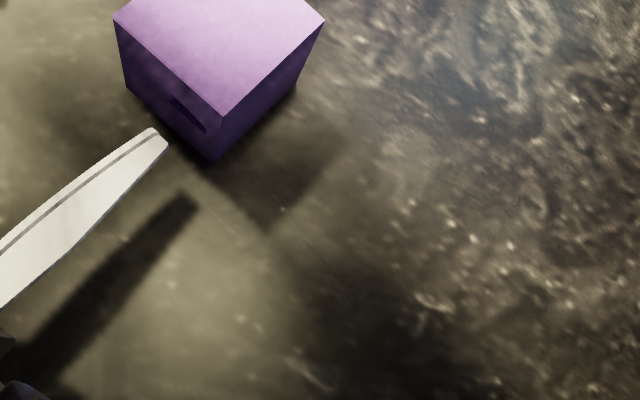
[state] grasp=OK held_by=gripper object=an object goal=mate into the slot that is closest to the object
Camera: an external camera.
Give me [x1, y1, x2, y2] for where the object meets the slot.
[30, 50, 230, 250]
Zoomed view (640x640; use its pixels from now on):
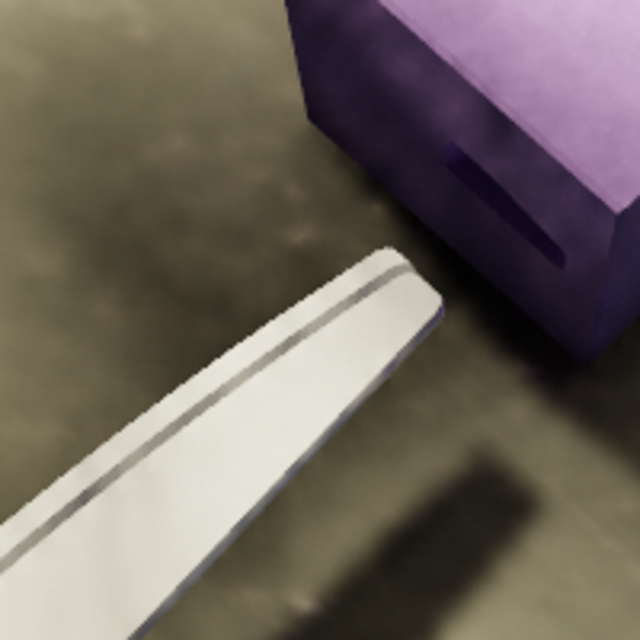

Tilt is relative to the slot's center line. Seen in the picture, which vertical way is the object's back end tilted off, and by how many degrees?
Up, 2°

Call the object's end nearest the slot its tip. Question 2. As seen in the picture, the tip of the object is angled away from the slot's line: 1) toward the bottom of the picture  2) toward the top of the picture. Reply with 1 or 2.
1

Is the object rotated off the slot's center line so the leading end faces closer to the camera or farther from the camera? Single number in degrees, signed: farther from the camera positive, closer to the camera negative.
+3

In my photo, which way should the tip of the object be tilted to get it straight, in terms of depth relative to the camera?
Toward the camera

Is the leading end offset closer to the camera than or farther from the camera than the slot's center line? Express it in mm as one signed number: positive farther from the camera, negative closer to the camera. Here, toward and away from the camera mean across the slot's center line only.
0
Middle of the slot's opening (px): (505, 205)
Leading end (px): (417, 277)
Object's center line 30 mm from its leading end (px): (118, 534)
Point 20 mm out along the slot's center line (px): (325, 369)
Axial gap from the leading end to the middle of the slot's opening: 9 mm
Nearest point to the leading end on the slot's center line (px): (422, 280)
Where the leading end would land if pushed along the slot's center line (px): (499, 201)
